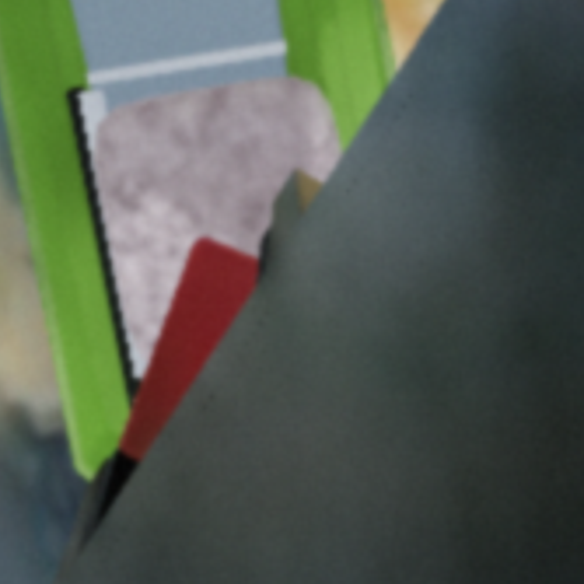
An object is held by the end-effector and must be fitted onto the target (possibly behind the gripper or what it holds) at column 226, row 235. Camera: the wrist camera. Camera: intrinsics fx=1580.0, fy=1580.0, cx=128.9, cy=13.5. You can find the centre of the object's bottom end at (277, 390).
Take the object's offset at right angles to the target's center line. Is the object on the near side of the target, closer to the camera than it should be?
Yes
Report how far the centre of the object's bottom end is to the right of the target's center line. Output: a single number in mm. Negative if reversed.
8.1
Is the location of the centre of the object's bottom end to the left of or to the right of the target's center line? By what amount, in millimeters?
Right, 8.1 mm
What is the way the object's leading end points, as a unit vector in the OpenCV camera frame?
[0.14, -0.15, 0.98]
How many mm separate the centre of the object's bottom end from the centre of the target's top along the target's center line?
50.0 mm
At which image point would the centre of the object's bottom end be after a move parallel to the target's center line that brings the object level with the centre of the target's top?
(296, 223)
